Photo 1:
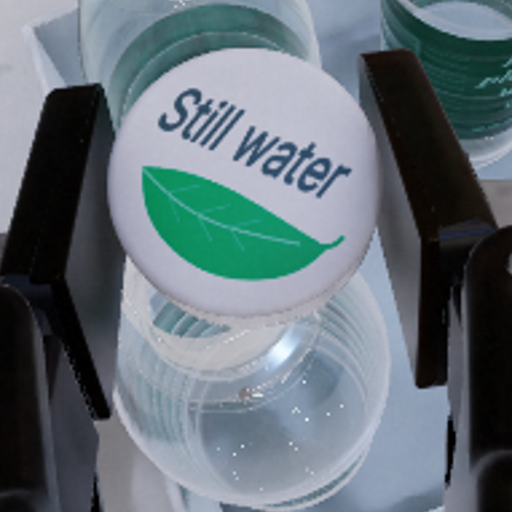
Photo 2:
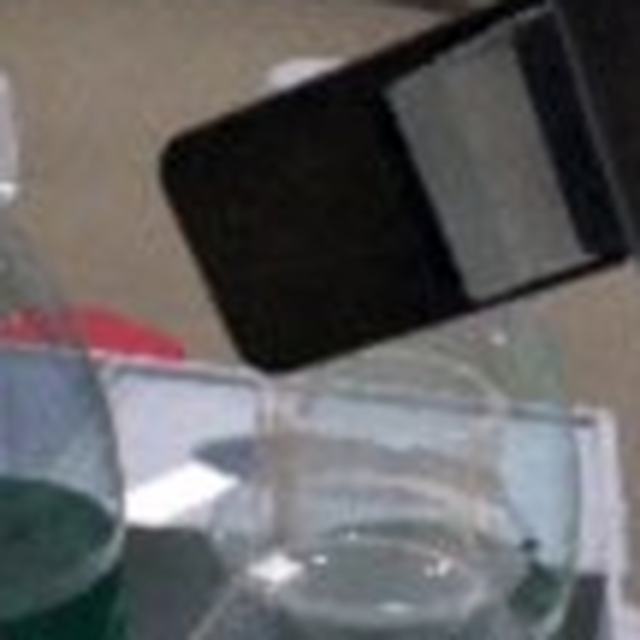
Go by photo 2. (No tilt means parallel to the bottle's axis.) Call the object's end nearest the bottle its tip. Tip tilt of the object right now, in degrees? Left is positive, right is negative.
+11°
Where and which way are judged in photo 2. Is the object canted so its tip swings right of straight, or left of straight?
Left
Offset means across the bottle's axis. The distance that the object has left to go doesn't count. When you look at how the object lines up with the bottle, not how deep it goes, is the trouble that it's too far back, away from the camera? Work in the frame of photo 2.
Yes
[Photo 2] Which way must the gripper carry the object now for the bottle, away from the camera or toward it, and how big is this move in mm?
Toward the camera, 9.6 mm.
